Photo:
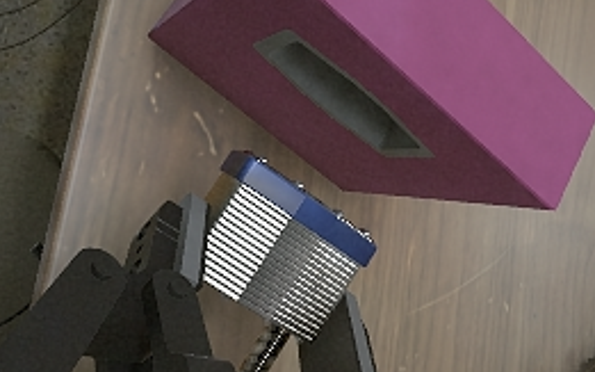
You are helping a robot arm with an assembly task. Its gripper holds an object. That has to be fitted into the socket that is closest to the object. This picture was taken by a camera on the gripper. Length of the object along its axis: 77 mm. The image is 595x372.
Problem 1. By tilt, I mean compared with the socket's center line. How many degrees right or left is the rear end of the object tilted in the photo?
2° left.
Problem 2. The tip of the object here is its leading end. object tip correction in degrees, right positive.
-2
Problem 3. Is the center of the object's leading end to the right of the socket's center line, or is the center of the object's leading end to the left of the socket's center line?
Right
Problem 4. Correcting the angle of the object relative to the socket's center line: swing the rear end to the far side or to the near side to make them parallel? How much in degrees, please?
Near side, 9°
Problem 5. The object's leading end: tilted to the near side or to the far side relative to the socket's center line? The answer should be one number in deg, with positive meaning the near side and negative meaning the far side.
9
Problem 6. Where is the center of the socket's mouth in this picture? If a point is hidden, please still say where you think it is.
(342, 100)
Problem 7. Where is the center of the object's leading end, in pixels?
(309, 191)
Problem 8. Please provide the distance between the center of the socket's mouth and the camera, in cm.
20.2 cm
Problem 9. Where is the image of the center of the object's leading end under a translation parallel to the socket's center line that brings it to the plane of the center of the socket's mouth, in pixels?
(358, 109)
